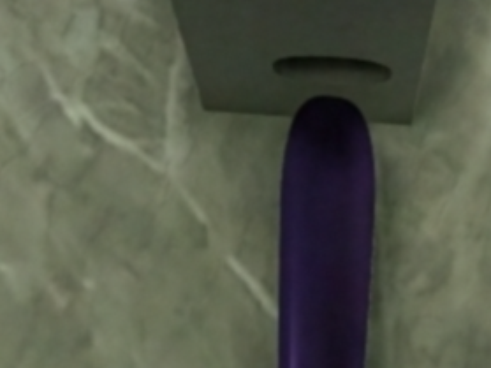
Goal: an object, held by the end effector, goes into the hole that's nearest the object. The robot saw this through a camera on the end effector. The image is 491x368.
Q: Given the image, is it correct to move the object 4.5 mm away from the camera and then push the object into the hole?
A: Yes. It's already straight, so go ahead.
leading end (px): [330, 98]
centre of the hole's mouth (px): [332, 70]
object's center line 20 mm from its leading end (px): [325, 206]
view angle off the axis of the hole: 61°
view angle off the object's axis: 61°
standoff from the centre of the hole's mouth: 7.5 mm
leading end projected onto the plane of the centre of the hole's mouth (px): [332, 57]
